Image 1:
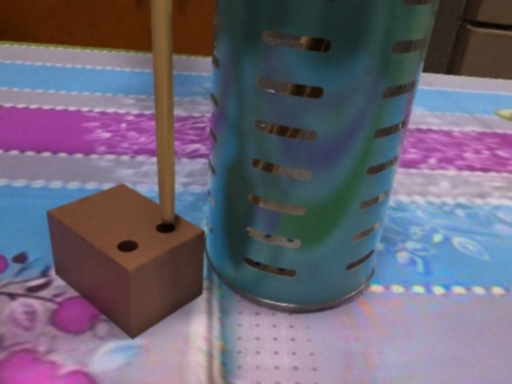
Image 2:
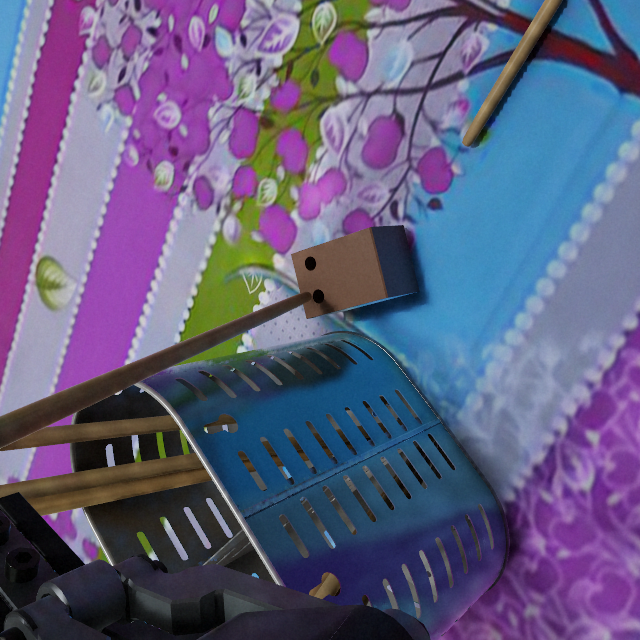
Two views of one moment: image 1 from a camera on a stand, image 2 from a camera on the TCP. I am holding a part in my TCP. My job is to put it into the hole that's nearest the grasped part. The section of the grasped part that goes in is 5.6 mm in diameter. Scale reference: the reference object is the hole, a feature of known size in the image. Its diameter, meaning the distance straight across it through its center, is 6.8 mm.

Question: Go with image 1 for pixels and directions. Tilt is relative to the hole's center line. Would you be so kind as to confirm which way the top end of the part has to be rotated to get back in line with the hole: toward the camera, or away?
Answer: Toward

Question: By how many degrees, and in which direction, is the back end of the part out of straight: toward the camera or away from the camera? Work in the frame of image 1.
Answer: 13.1°, away from the camera

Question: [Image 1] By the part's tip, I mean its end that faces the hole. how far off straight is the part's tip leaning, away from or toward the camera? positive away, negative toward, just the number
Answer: -13.1°

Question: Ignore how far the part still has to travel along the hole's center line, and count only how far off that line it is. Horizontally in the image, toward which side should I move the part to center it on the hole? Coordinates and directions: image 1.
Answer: The left.

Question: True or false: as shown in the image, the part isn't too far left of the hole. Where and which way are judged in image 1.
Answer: True

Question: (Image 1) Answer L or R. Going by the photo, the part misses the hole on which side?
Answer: R

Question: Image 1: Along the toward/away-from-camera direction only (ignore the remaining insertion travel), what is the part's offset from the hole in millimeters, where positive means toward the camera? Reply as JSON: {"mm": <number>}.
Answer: {"mm": 3}

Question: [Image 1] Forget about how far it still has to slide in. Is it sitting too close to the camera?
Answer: Yes

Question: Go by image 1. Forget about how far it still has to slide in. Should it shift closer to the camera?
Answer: No
